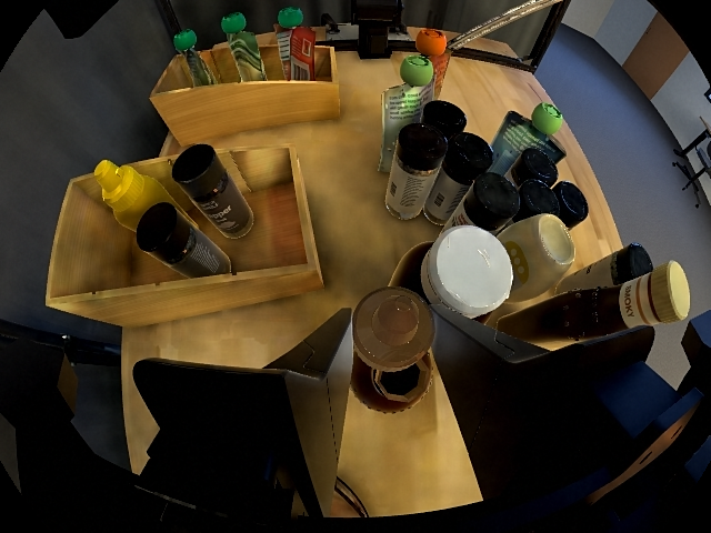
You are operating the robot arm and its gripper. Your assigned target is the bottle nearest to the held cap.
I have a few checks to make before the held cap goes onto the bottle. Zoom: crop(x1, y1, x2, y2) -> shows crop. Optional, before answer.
crop(270, 230, 500, 460)
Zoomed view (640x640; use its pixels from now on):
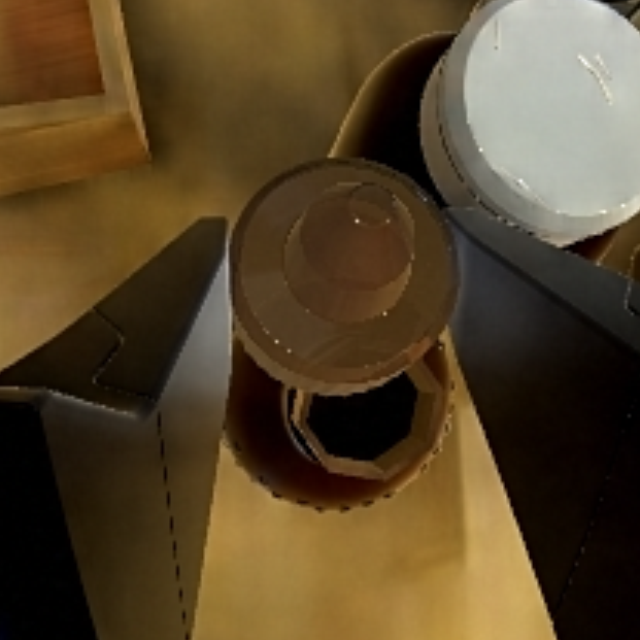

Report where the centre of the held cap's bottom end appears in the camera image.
(333, 292)

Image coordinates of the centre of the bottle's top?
(372, 409)

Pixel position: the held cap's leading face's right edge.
(436, 288)

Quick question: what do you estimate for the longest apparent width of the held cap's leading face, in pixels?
209 px

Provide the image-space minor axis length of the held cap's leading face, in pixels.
201 px

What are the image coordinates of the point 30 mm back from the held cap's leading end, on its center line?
(360, 231)

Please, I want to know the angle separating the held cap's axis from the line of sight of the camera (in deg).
14.1 deg

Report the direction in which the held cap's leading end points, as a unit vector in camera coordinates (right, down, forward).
[0.02, 0.45, 0.89]

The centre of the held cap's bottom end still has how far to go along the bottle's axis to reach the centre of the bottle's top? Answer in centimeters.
Hard to tell from nearly end-on: probably 1 to 2.4 cm. A side view would settle it.

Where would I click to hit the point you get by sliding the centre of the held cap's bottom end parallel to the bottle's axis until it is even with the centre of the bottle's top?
(319, 300)

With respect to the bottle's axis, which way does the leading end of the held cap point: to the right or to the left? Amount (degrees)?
Right, 1.8 deg

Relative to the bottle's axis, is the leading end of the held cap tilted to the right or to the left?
Right

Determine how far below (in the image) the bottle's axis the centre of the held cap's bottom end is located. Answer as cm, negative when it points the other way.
-1.9

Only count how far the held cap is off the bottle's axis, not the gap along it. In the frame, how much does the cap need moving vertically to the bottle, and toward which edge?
19 mm, toward the bottom edge

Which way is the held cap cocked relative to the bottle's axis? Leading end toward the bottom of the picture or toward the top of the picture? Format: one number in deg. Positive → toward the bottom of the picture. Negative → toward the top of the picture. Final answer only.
8.7

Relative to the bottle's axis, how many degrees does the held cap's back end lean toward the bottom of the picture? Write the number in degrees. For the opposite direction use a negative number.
-8.7
